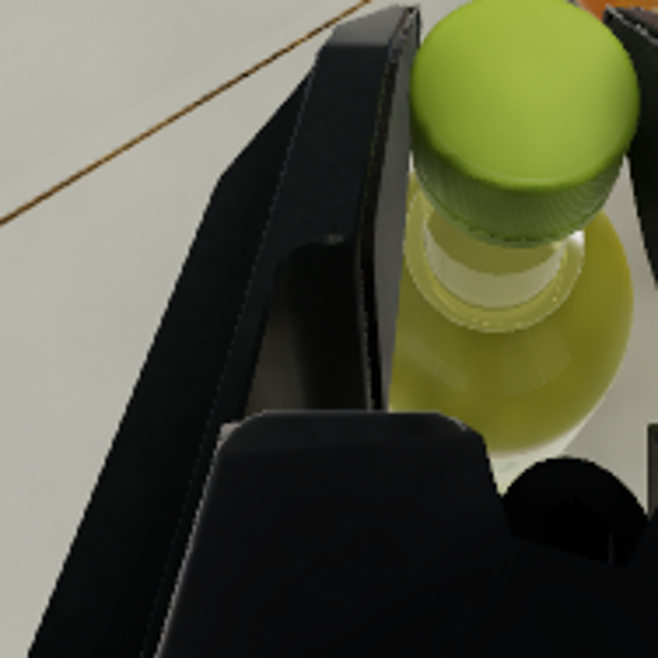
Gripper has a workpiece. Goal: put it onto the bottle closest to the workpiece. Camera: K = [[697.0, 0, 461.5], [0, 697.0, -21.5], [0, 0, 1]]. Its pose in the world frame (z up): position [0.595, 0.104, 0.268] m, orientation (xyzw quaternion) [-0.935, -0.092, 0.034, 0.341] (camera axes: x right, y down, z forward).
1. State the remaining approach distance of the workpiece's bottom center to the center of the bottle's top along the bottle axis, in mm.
14.1 mm

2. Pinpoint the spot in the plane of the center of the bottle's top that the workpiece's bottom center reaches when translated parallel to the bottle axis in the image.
(509, 186)

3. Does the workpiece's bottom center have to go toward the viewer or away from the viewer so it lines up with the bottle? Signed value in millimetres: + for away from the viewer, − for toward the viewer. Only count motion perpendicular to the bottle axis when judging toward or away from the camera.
-1.7

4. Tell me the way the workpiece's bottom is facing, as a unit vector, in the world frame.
[-0.01, 0.00, -1.00]

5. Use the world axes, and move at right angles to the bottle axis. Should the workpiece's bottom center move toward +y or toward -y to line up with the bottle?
-y

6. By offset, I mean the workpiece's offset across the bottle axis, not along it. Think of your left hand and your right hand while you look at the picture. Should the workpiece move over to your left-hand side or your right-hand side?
It should move over to the left-hand side.

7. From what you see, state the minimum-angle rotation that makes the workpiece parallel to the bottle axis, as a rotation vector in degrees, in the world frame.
[0, -1, 0]

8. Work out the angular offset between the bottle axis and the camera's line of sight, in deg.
23.0°

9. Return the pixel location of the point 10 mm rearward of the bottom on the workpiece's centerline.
(519, 110)

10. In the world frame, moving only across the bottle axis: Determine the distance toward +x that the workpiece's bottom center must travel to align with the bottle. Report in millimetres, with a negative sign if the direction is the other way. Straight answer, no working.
-1.5

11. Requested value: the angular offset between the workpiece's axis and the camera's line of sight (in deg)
26.9°

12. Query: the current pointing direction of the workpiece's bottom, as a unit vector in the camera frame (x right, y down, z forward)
[-0.01, 0.64, 0.77]

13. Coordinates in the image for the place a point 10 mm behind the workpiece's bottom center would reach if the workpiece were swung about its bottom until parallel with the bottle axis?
(518, 110)

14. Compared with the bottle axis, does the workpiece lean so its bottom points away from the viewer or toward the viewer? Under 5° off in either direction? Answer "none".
none

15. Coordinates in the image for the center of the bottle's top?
(498, 195)

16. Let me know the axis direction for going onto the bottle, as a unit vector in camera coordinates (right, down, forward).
[0.00, 0.64, 0.76]

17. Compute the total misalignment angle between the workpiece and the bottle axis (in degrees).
0.8°
